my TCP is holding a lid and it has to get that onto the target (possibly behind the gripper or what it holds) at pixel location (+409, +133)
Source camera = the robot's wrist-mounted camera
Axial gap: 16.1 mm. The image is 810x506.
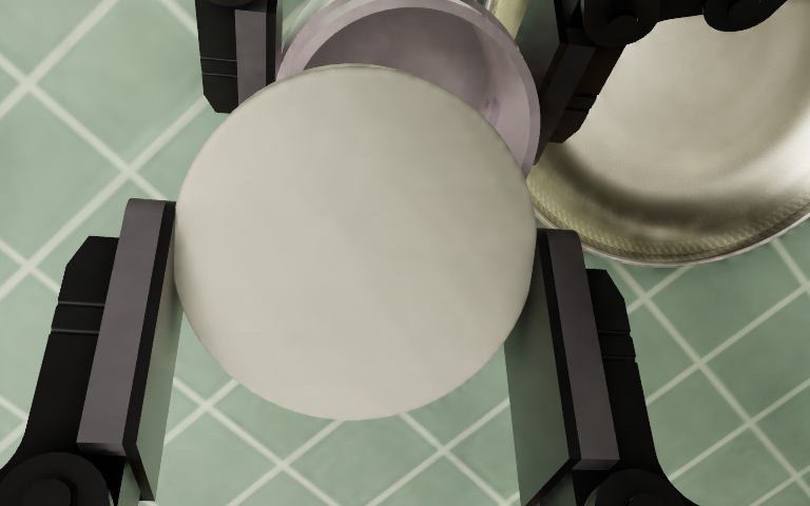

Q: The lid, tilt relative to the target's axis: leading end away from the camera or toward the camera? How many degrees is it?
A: Away, 9 deg

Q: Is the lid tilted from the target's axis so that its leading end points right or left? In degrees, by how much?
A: Left, 3 deg

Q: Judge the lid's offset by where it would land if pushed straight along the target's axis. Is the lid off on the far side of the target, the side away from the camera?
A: Yes

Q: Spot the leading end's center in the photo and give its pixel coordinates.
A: [354, 235]

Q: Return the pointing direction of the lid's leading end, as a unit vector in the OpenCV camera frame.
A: [-0.12, -0.26, 0.96]

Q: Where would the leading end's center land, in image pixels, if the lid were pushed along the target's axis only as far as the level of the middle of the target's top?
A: [350, 198]
